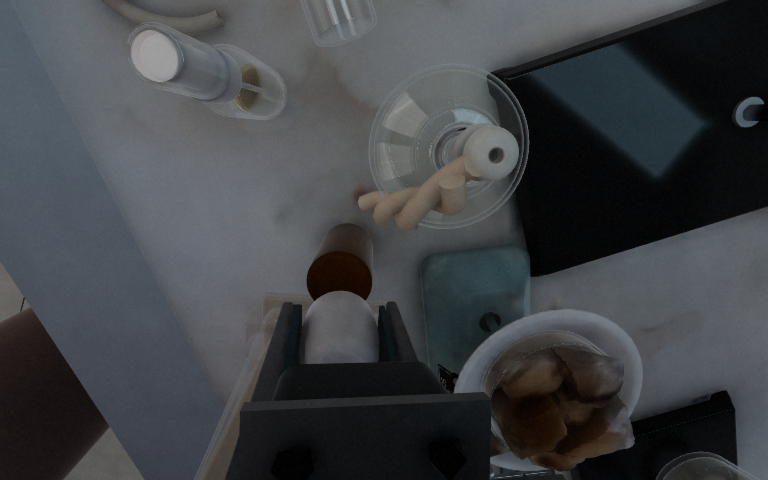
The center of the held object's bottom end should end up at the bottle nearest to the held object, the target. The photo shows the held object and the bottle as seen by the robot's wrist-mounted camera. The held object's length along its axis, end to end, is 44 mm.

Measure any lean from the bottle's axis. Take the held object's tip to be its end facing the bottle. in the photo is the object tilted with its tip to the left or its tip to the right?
left
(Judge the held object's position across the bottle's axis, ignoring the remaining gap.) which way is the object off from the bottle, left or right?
right
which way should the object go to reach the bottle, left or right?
left
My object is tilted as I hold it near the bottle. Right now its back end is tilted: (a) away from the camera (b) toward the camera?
b
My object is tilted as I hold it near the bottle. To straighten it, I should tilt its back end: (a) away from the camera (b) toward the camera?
a
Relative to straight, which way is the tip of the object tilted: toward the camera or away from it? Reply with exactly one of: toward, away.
away
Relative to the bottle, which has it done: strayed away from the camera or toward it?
away
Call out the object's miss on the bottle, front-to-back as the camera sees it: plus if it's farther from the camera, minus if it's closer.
+7.8 mm
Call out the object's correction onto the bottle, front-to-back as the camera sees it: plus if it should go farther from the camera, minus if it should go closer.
-7.8 mm
